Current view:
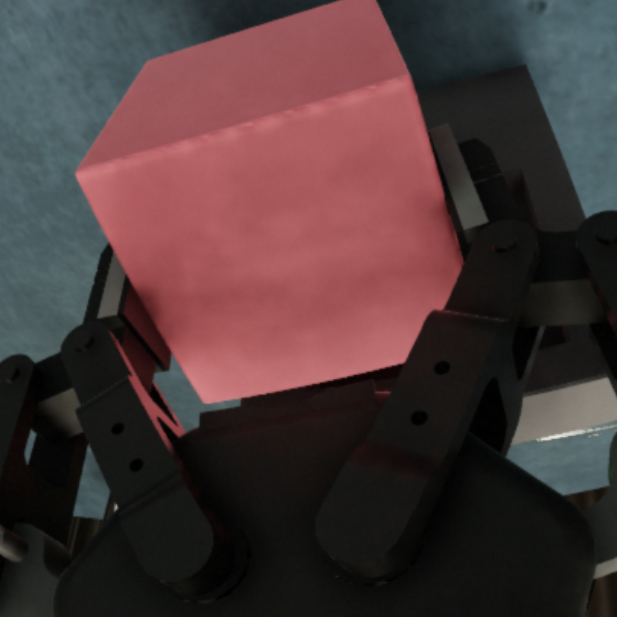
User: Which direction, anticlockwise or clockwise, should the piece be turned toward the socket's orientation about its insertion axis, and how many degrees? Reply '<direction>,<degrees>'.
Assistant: clockwise,6
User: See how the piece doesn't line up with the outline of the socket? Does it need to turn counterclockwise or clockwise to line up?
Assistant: clockwise
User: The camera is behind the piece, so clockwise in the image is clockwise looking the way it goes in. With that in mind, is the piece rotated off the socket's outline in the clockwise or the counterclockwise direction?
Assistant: It's rotated off in the counterclockwise direction.
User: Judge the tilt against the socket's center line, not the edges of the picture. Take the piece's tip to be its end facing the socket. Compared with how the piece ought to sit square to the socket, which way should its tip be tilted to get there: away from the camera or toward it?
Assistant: Away from the camera
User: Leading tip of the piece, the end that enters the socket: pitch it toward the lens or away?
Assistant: Away
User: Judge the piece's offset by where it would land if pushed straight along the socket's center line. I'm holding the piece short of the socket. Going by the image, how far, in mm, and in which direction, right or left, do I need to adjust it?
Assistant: 26.7 mm, right
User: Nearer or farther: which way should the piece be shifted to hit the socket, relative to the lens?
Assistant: Farther
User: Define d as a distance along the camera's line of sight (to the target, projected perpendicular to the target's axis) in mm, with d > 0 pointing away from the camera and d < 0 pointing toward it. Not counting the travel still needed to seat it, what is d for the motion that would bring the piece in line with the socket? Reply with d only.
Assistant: 3.1
